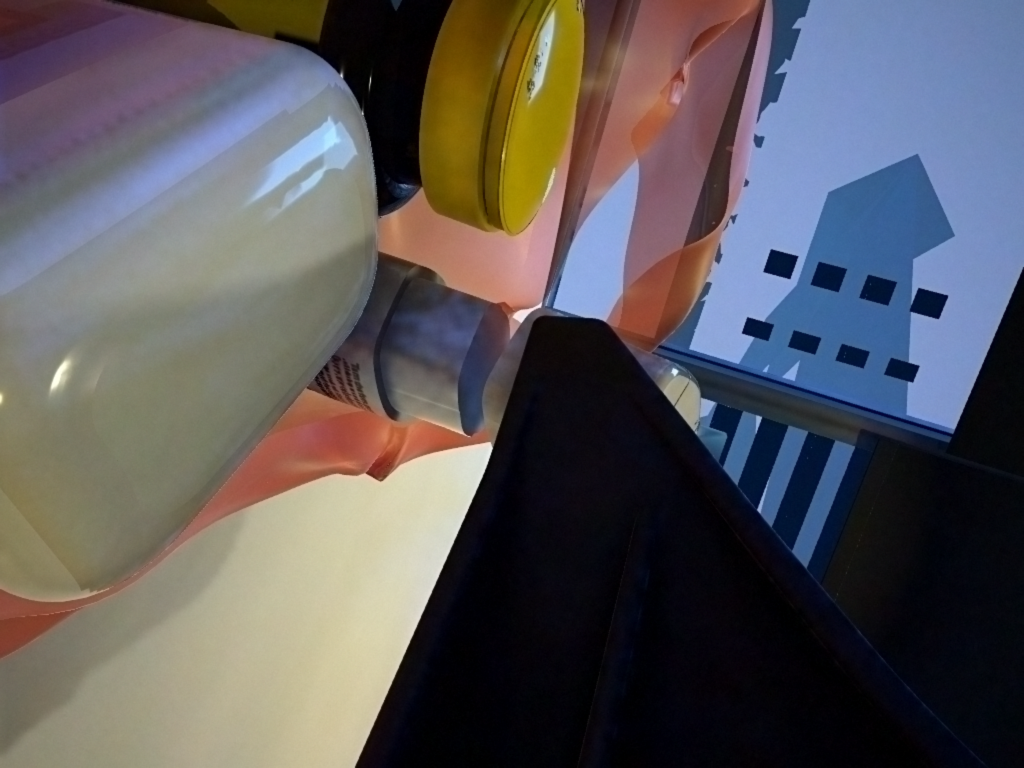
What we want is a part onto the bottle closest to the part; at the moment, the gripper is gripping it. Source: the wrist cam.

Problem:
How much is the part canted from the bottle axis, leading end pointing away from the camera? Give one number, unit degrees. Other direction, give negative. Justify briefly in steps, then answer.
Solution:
If it were straight, the part would be seen about 82° from end-on
It's seen about 66° from end-on
Its rear end leans 82 - 66 = 16° towards the camera, so its leading end points away from the camera
Answer: 16

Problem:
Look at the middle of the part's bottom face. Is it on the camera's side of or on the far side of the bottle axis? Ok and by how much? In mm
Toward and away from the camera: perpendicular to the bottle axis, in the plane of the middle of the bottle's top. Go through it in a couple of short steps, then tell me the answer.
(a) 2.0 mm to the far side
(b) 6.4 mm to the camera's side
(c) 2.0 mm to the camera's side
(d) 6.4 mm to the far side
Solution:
Leading end at x=542, y=396, bottle at x=486, y=374
Gap along the axis ≈ 12.5 mm
Pushed straight on, it lands at x=483, y=376
Its miss has a component of 2.2 px towards the camera
Scale that way ≈ 1.1 px/mm
Offset = 2.2 / 1.1 = 2.0 mm
Answer: c

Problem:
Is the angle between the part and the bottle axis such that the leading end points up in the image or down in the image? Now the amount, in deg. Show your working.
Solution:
Leading end at x=542, y=396
10 mm back along its center line: x=585, y=417
If it were straight, that would be at x=590, y=412
The difference has a component of 5.5 px down in the image
At about 5.21 px/mm, that's 5.5 / 5.21 = 1.1 mm
Its rear end leans asin(1.1 / 10) = 6° that way, so its leading end points up in the image
Answer: Up, 6°

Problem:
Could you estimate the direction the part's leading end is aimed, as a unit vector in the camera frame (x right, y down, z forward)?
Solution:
[-0.80, -0.39, 0.46]

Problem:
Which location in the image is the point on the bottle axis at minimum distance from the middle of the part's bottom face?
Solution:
x=544, y=394

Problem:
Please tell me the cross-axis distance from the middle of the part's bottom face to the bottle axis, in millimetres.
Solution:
2.1 mm
